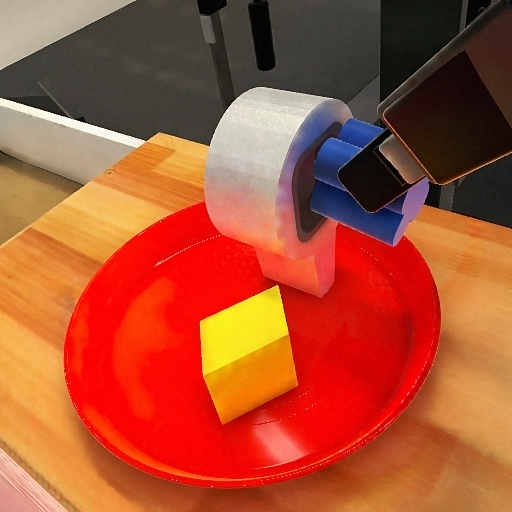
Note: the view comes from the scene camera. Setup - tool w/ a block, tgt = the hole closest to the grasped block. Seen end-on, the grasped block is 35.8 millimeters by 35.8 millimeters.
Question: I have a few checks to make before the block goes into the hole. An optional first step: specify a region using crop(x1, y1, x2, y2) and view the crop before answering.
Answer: crop(210, 20, 490, 300)
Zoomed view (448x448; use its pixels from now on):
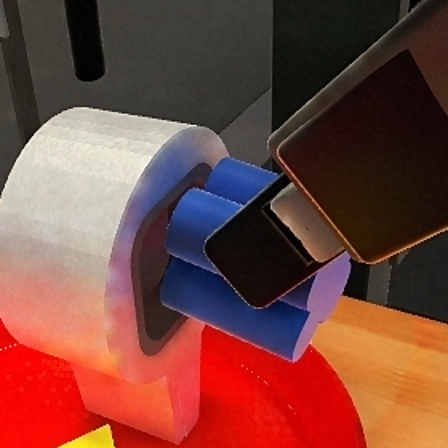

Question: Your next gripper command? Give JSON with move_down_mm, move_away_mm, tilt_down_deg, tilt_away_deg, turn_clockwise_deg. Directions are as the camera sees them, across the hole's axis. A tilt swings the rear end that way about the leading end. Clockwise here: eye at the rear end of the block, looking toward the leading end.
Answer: {"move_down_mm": 8.8, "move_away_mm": 3.7, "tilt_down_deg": -8, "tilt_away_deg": -5, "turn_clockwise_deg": -1}

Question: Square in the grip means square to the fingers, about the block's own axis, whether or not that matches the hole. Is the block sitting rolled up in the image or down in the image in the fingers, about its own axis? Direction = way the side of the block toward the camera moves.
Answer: down

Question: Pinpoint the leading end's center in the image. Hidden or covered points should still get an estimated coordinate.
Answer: (195, 232)

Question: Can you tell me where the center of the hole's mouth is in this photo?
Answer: (177, 261)

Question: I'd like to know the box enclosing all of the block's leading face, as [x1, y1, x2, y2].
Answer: [156, 144, 235, 317]

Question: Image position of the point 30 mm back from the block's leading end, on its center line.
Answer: (297, 272)

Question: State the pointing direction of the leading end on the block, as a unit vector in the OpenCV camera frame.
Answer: [-0.82, -0.42, 0.39]

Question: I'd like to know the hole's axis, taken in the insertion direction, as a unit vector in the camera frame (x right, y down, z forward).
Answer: [-0.82, -0.29, 0.50]

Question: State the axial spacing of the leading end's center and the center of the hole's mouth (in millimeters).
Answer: 4.7 mm

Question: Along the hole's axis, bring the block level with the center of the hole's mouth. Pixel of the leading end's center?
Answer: (180, 228)
